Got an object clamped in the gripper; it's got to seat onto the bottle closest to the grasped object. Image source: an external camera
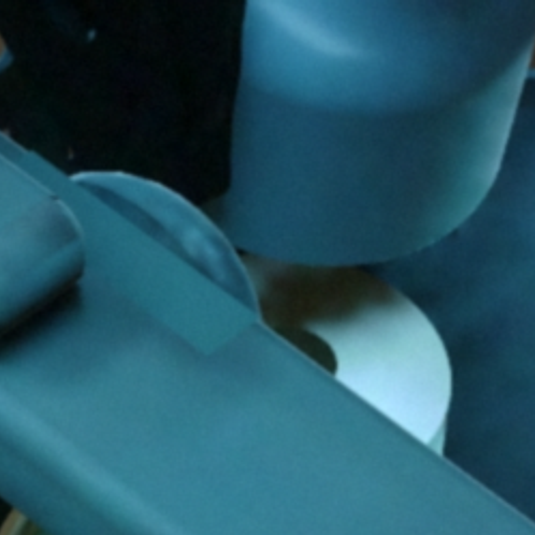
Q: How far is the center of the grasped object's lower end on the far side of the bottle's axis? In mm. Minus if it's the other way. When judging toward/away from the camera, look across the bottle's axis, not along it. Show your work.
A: Lower end at (304, 107), bottle at (291, 361)
Gap along the axis ≈ 19.1 mm
Pushed straight on, it lands at (282, 264)
Its miss has a component of 94.3 px farther from the camera
Scale that way ≈ 8.44 px/mm
Offset = 94.3 / 8.44 = 11.2 mm
=> 11.2

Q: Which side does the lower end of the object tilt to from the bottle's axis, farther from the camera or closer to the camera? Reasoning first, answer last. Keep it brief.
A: If it were straight, the object would be seen about 46° from end-on
It's seen about 41° from end-on
Its back end leans 46 - 41 = 5° closer to the camera, so its lower end points farther from the camera
=> farther

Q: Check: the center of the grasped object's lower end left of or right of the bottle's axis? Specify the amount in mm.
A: left, 2.0 mm

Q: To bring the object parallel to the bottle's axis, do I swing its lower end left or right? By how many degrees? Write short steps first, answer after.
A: Lower end at (304, 107)
10 mm back along its center line: (325, 29)
If it were straight, that would be at (317, 20)
The difference has a component of 9.9 px right
At about 12.17 px/mm, that's 9.9 / 12.17 = 0.8 mm
Its back end leans asin(0.8 / 10) = 5° that way, so its lower end points left
=> right, 5°
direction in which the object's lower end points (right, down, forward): [-0.15, 0.58, 0.80]
